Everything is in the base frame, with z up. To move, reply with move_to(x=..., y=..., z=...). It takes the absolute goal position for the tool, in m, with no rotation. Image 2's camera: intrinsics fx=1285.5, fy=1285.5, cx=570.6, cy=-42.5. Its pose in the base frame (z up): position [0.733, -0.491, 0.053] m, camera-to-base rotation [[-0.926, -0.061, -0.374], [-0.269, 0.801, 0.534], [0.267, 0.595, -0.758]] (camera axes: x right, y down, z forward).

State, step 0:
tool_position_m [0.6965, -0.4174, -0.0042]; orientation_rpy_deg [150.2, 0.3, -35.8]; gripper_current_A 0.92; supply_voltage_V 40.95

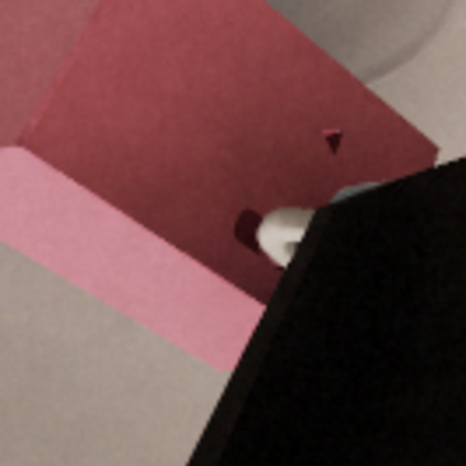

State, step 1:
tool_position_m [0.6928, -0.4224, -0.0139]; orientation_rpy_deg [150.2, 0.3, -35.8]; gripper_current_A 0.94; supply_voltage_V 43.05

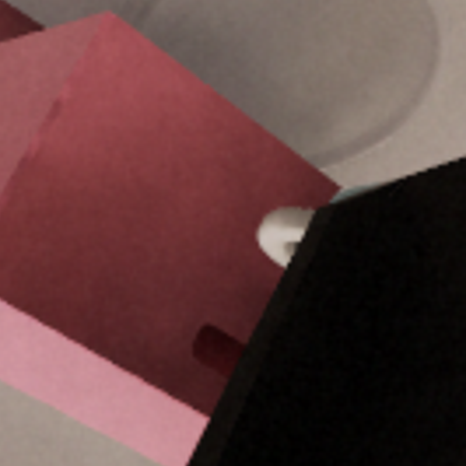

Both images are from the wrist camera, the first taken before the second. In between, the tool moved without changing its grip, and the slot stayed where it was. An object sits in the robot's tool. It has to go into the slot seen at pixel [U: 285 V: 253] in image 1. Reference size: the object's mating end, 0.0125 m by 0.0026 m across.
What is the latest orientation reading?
[150.2, 0.3, -35.8]
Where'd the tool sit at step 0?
[0.6965, -0.4174, -0.0042]
